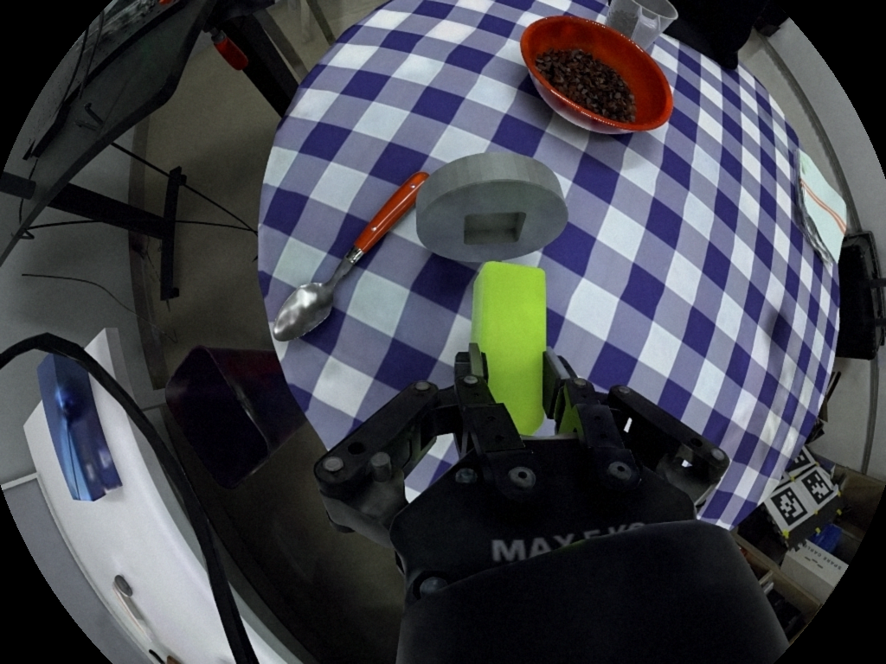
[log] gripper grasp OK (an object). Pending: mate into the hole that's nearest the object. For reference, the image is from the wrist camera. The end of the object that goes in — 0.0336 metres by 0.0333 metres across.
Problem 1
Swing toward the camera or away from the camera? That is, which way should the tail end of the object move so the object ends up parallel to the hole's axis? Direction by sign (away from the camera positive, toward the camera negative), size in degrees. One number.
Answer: 0

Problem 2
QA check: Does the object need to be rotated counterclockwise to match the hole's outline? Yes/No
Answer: Yes

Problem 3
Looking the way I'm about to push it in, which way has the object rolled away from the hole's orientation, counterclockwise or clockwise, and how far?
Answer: Clockwise, 9°.

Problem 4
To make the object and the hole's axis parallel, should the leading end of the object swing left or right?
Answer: Left

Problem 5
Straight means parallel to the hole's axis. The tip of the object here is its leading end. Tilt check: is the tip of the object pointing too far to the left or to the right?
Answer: right

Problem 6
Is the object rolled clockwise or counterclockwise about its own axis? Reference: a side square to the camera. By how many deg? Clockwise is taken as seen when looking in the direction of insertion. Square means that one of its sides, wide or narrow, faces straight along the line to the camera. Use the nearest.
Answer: 17° clockwise

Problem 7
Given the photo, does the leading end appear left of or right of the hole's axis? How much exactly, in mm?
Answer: 4.4 mm right

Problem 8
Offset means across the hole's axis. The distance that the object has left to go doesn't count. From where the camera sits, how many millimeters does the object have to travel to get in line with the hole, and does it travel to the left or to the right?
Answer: 4.4 mm, to the left

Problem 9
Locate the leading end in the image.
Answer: [507, 274]

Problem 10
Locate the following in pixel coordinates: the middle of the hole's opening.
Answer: [493, 229]

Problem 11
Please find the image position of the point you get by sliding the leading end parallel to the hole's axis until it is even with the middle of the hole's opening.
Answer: [501, 229]

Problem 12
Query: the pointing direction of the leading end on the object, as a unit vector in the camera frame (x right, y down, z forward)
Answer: [0.07, -0.98, 0.21]

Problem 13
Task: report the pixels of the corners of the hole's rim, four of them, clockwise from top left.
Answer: [464, 214], [527, 211], [517, 242], [463, 245]

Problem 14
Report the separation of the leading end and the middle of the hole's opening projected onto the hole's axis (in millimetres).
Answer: 29.8

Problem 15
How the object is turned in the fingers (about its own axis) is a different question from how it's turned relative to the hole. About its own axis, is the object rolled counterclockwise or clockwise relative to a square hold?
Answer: Clockwise
